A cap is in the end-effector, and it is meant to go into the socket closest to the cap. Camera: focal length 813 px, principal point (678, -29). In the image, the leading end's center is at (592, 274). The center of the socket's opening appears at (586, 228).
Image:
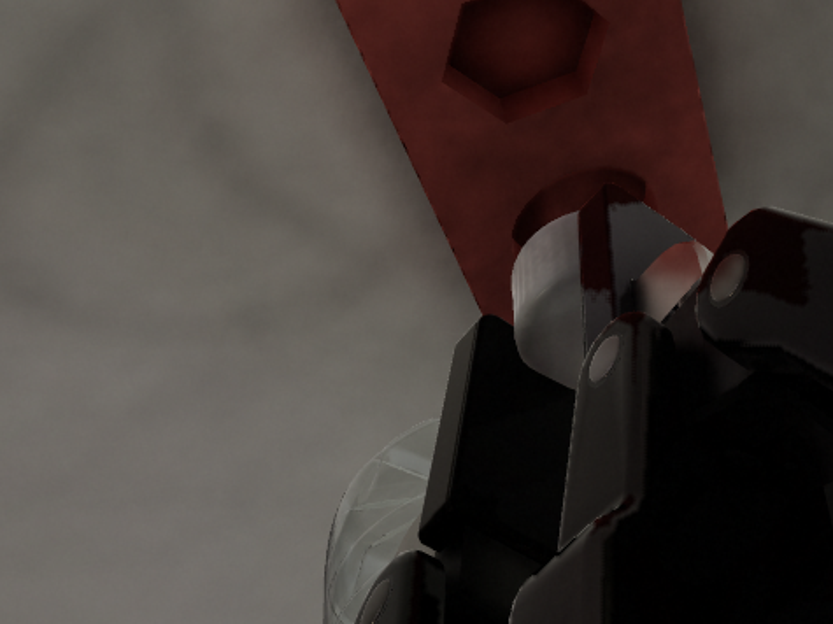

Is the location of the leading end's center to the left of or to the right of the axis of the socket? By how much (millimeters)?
left, 1.8 mm
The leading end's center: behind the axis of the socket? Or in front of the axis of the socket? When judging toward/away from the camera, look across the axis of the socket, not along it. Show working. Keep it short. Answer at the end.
Leading end at (592, 274), socket at (586, 228)
Gap along the axis ≈ 15.5 mm
Pushed straight in, it lands at (571, 213)
Its miss has a component of 19.5 px toward the viewer
Scale that way ≈ 3.83 px/mm
Offset = 19.5 / 3.83 = 5.1 mm
So: in front
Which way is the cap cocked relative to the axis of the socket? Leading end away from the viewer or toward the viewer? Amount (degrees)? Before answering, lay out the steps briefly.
Leading end at (592, 274)
10 mm back along its center line: (598, 317)
If it were straight, that would be at (607, 320)
The difference has a component of 5.2 px toward the viewer
At about 4.11 px/mm, that's 5.2 / 4.11 = 1.3 mm
Its tail end leans asin(1.3 / 10) = 7° that way, so its leading end points away from the viewer
So: away, 7°
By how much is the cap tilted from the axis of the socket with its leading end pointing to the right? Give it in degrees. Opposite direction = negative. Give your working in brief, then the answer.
Leading end at (592, 274)
10 mm back along its center line: (598, 317)
If it were straight, that would be at (607, 320)
The difference has a component of 7.4 px to the left
At about 6.36 px/mm, that's 7.4 / 6.36 = 1.2 mm
Its tail end leans asin(1.2 / 10) = 7° that way, so its leading end points to the right
So: 7
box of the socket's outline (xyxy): [511, 167, 657, 285]
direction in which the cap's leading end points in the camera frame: [-0.20, -0.36, 0.91]
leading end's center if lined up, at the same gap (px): (608, 289)
